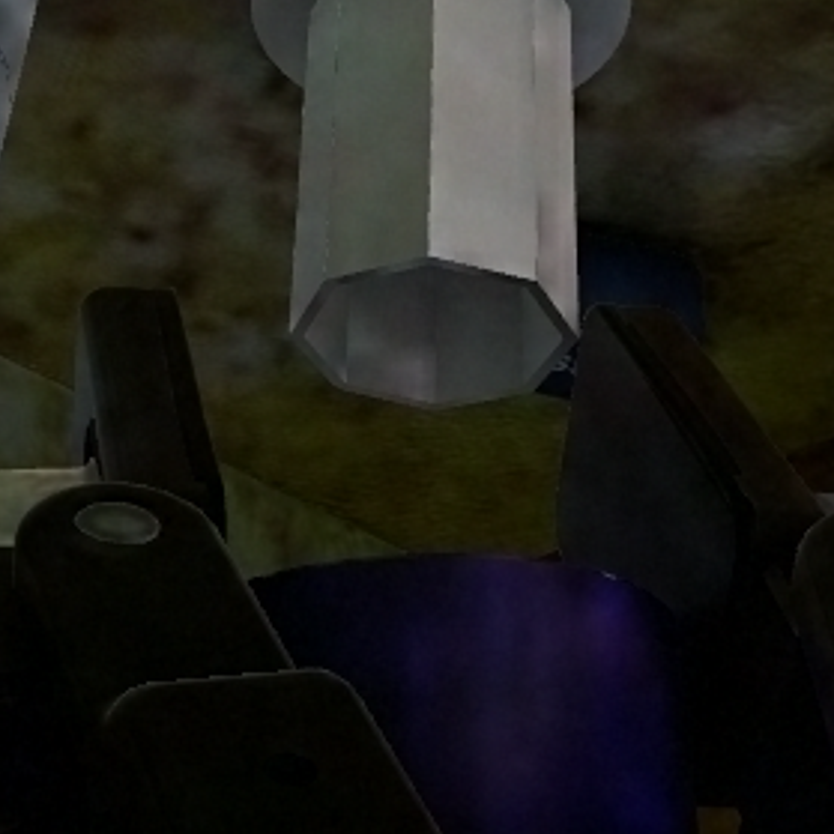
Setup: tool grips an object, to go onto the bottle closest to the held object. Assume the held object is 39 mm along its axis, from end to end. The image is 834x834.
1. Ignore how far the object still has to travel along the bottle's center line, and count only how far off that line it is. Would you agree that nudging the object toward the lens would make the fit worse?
Yes

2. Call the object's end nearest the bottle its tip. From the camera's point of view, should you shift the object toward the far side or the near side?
The far side

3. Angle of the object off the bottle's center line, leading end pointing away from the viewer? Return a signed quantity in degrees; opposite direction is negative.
-7

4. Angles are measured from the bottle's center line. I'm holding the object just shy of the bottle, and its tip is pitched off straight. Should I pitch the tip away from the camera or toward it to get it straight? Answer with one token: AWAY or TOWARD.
AWAY

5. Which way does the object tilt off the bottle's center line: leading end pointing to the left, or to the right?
Left

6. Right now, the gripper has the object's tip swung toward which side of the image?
Left

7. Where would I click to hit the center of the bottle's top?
(432, 337)

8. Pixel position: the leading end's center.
(417, 636)

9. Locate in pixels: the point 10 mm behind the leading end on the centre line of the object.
(426, 778)

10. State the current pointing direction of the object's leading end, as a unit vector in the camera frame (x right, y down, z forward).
[0.02, -0.88, 0.47]

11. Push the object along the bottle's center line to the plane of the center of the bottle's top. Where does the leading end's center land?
(425, 253)

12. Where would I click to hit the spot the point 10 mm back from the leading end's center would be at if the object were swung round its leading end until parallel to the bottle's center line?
(414, 771)

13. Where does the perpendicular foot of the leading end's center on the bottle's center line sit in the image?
(425, 706)
